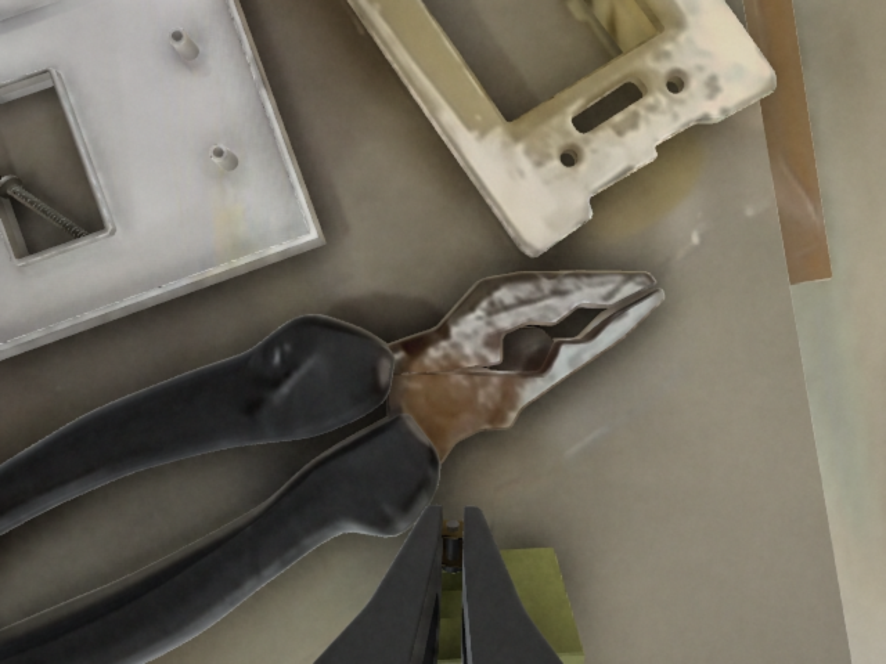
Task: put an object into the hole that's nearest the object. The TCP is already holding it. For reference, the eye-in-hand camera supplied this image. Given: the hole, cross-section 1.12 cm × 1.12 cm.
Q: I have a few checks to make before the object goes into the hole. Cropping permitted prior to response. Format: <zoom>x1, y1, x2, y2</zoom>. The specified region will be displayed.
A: <zoom>310, 434, 540, 664</zoom>
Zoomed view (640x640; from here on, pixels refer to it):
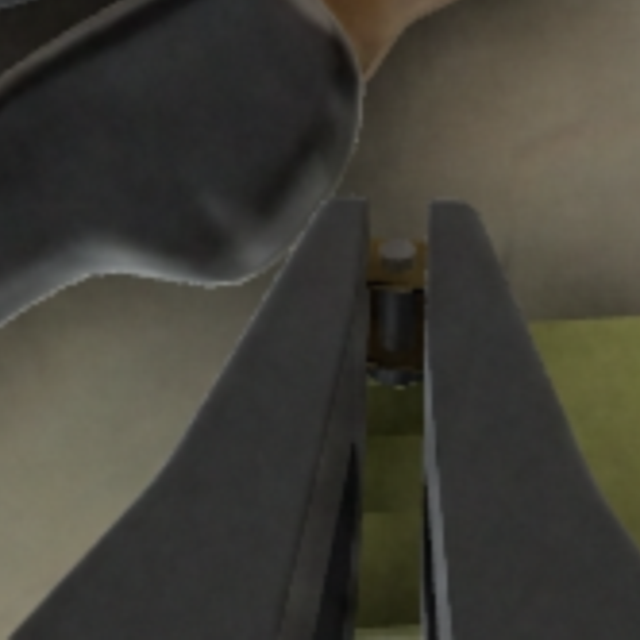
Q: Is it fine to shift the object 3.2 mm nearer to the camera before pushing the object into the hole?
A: No. That move goes the wrong way. Tilt the object's rear end 13.2 deg nearer to the camera, pivoting on its leading end. Roll it 10.4 deg anticlockwise, as seen from its rear end. Move the object 3.2 mm further from the camera. Then slide it straight in.
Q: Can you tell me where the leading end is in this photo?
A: (398, 375)
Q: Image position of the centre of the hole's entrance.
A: (401, 444)
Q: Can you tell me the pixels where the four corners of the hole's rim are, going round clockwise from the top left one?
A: (327, 387), (465, 380), (481, 506), (330, 515)
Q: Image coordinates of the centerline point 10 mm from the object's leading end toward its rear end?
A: (397, 251)
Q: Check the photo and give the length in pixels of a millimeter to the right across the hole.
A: 12.8
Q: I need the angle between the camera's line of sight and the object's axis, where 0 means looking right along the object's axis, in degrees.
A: 53.2 deg
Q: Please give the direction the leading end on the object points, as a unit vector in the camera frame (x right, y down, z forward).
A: [0.01, 0.98, 0.22]
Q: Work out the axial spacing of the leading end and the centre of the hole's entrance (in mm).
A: 11.5 mm
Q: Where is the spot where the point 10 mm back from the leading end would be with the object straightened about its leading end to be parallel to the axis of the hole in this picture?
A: (397, 274)
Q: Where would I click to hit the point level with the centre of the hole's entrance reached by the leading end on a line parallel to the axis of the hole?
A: (400, 482)
